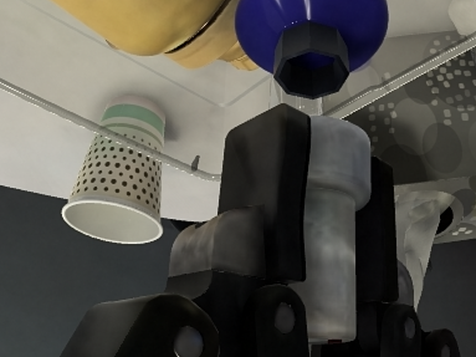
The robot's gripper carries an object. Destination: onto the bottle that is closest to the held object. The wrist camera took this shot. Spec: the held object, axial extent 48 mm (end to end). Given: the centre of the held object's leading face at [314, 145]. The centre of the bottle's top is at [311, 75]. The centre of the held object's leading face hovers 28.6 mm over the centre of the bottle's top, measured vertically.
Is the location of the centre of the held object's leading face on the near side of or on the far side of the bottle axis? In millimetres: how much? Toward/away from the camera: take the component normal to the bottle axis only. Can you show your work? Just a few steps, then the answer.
Leading end at [314, 145], bottle at [311, 75]
Gap along the axis ≈ 28.6 mm
Pushed straight on, it lands at [312, 63]
Its miss has a component of 11.7 px to the near side
Scale that way ≈ 2.32 px/mm
Offset = 11.7 / 2.32 = 5.0 mm
Answer: 5.0 mm to the near side

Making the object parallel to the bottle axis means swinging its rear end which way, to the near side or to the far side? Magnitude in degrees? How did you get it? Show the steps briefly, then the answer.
Leading end at [314, 145]
30 mm back along its center line: [316, 262]
If it were straight, that would be at [318, 260]
The difference has a component of 2.8 px to the far side
At about 1.41 px/mm, that's 2.8 / 1.41 = 2.0 mm
Its rear end leans asin(2.0 / 30) = 4° that way, so its leading end points to the near side
Answer: 4° to the near side

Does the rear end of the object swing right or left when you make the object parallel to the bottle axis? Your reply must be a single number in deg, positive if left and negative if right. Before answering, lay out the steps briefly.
Leading end at [314, 145]
30 mm back along its center line: [316, 262]
If it were straight, that would be at [318, 260]
The difference has a component of 2.5 px left
At about 4.51 px/mm, that's 2.5 / 4.51 = 0.6 mm
Its rear end leans asin(0.6 / 30) = 1° that way, so its leading end points right
Answer: -1

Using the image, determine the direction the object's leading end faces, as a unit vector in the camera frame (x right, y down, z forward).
[-0.03, -0.90, 0.44]

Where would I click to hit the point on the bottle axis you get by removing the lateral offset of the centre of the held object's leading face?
[313, 156]
